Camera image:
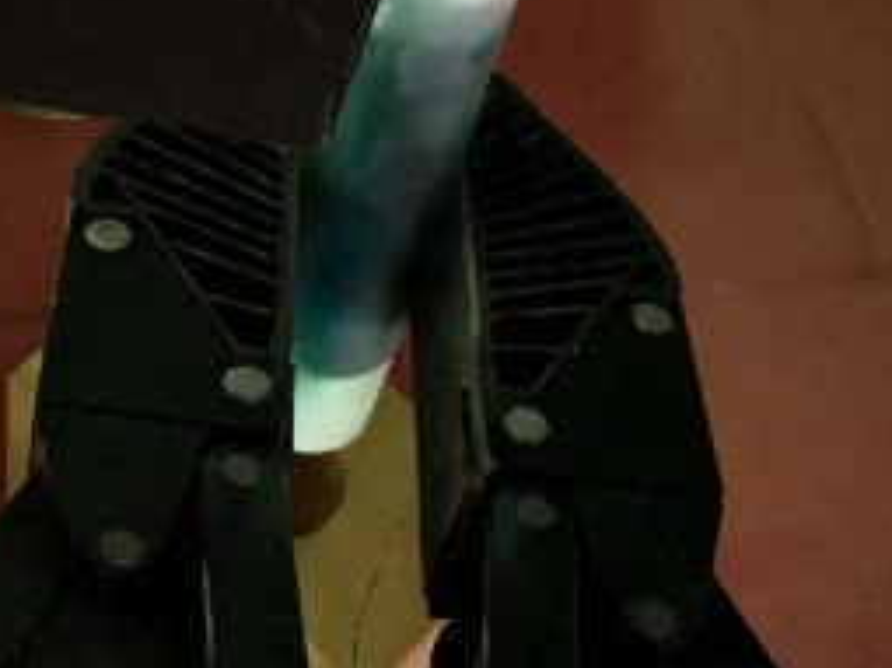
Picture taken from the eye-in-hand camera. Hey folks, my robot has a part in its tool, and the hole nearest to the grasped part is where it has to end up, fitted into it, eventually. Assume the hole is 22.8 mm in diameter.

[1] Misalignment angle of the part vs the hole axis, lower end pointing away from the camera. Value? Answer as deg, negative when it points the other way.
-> -10
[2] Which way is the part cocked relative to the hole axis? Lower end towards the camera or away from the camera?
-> Towards
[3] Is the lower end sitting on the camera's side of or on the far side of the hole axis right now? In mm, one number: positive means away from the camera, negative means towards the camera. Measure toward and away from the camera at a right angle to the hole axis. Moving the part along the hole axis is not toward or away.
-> -6.4
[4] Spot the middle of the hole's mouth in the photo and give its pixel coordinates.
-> (275, 475)
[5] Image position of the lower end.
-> (299, 400)
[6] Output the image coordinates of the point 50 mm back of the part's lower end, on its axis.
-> (378, 126)
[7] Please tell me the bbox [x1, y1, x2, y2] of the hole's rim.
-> [205, 414, 345, 540]
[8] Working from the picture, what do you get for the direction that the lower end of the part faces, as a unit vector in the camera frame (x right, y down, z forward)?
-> [-0.18, 0.68, 0.71]
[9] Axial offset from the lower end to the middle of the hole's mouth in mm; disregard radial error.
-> 33.7 mm
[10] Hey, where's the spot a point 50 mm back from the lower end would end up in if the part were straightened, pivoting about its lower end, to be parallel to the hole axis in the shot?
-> (369, 176)
